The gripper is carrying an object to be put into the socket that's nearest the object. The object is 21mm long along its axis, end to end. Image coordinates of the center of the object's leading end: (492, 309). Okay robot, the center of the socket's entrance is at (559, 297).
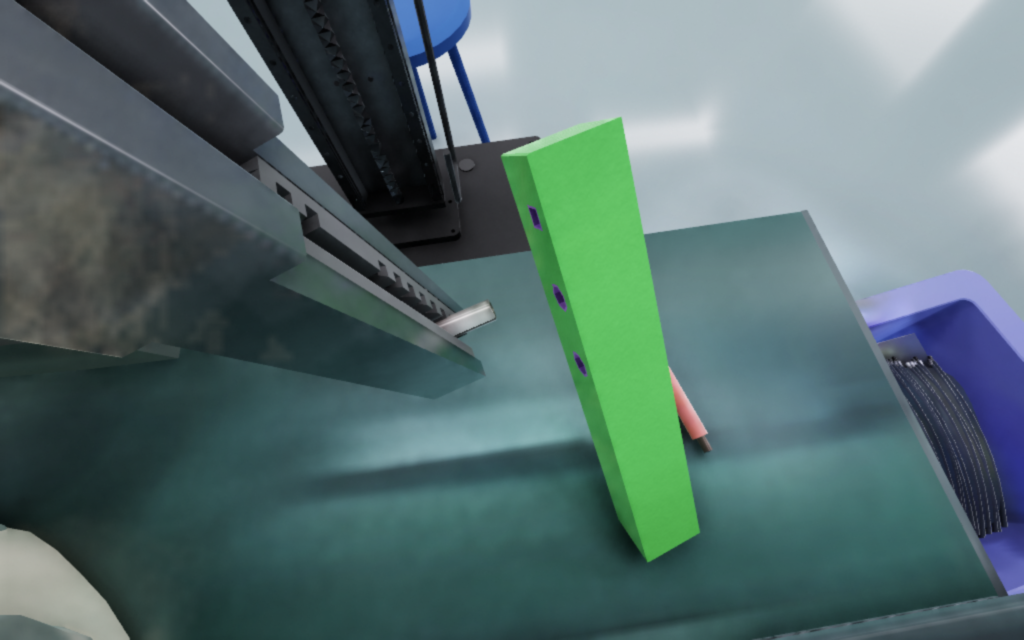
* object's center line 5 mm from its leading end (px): (468, 319)
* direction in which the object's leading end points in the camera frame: [0.92, -0.39, -0.06]
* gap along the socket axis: 13 mm
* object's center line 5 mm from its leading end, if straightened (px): (468, 319)
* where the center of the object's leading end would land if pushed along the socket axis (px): (553, 281)
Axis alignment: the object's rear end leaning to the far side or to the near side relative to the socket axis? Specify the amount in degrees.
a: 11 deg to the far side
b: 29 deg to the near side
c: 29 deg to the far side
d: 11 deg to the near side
a
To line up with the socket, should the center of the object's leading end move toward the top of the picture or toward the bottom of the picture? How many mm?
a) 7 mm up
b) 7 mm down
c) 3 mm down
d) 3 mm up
c
